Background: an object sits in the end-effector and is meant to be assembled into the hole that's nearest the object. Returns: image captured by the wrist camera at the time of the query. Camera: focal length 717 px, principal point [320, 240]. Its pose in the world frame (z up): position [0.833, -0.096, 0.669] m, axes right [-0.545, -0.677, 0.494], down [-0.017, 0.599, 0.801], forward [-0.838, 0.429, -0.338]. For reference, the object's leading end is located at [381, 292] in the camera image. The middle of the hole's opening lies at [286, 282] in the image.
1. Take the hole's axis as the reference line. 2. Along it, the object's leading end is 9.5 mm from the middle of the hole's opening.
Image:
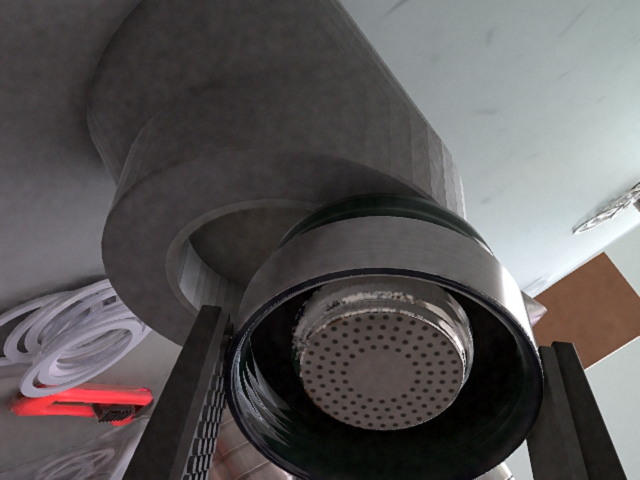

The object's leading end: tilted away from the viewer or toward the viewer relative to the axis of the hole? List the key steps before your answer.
If it were straight, the object would be seen about 53° from end-on
It's seen about 37° from end-on
Its tail end leans 53 - 37 = 16° toward the viewer, so its leading end points away from the viewer
Answer: Away
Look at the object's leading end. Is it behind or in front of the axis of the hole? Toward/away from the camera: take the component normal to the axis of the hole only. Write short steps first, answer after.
Leading end at [381, 292], hole at [286, 282]
Gap along the axis ≈ 9.5 mm
Pushed straight in, it lands at [381, 263]
Its miss has a component of 23.9 px toward the viewer
Scale that way ≈ 2.26 px/mm
Offset = 23.9 / 2.26 = 10.6 mm
Answer: In front
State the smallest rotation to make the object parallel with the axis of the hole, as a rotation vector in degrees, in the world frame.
[-7, -12, 8]
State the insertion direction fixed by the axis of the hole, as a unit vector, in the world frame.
[-0.56, -0.21, -0.80]
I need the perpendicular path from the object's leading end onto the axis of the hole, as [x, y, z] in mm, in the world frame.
[6.8, 24.4, -11.1]
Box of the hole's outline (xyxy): [175, 206, 396, 342]
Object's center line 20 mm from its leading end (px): [381, 344]
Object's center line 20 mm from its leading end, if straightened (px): [381, 359]
